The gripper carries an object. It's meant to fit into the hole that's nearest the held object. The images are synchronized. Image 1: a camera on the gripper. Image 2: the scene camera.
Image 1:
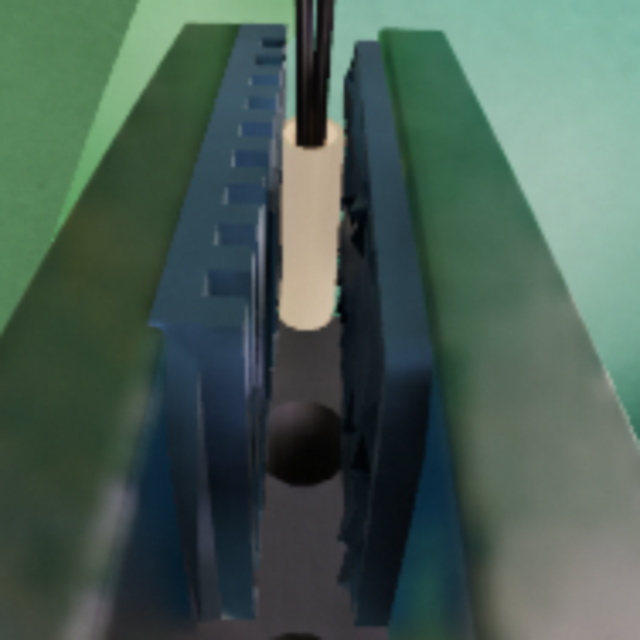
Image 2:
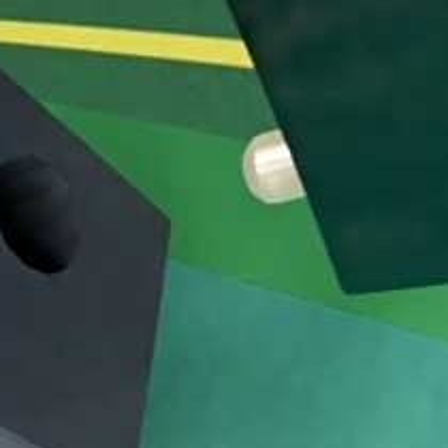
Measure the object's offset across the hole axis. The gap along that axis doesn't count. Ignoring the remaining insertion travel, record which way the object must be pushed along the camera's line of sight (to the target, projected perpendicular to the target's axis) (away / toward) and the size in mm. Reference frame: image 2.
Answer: Toward, 3 mm
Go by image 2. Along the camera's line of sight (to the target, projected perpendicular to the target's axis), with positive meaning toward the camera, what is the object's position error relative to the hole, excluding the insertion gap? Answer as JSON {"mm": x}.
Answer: {"mm": -3}
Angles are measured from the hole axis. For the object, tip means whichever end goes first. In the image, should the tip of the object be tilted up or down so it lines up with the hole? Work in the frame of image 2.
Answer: down
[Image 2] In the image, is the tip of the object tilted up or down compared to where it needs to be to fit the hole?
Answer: up
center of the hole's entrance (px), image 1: [302, 442]
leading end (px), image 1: [305, 317]
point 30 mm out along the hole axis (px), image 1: [305, 293]
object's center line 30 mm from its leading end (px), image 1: [312, 60]
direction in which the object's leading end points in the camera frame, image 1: [-0.03, 0.84, 0.54]
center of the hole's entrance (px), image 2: [38, 212]
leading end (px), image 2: [252, 173]
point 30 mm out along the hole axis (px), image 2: [332, 100]
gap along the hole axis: 20 mm
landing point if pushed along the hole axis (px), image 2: [69, 237]
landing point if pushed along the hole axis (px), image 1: [303, 410]
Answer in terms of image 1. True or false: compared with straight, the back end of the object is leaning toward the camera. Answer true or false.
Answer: false
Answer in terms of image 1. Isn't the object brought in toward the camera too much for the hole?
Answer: No
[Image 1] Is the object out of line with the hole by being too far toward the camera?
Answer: No
